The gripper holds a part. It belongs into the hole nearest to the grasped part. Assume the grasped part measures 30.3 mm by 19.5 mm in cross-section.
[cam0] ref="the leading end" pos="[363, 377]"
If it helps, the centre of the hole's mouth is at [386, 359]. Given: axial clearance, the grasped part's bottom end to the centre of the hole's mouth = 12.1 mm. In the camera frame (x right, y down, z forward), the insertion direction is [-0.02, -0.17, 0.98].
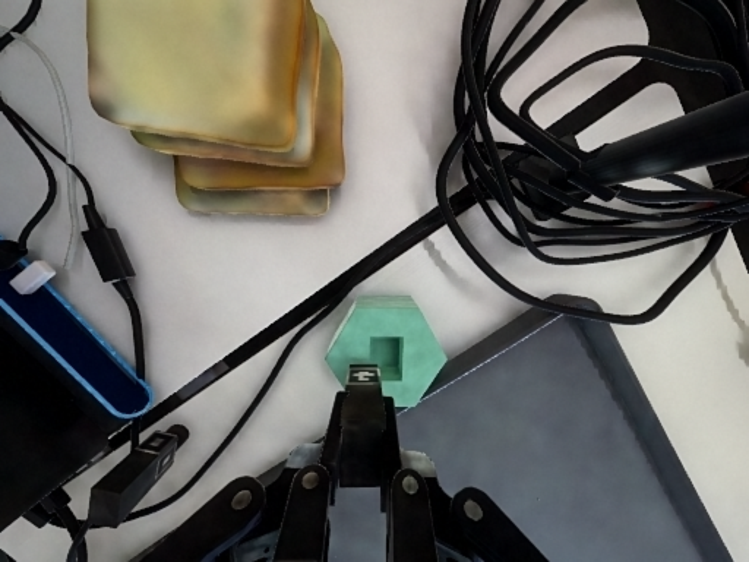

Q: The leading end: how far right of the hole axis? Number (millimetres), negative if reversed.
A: -17
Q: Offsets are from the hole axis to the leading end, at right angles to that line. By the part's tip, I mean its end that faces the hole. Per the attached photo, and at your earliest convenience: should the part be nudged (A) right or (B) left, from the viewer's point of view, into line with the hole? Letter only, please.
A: A
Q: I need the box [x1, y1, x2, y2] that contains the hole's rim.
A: [369, 336, 403, 381]
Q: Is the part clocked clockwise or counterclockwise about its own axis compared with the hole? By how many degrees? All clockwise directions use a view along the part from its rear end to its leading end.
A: clockwise, 0.7°
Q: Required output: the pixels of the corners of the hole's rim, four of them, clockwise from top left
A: [369, 336], [403, 337], [402, 381], [369, 381]
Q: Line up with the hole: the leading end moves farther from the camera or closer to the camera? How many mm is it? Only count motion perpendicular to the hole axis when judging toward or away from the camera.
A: closer, 7 mm
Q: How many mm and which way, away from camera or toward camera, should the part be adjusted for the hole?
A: 7 mm toward the camera.
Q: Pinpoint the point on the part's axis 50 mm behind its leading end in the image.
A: [362, 426]
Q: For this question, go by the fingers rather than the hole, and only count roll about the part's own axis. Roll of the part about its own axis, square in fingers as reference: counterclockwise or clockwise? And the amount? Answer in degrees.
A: counterclockwise, 2.6°
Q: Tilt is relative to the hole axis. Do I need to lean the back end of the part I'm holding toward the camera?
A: No.
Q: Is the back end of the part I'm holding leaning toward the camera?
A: Yes.
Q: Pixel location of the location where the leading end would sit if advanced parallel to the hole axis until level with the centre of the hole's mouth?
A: [364, 368]
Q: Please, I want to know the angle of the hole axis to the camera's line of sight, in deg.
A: 28.4°
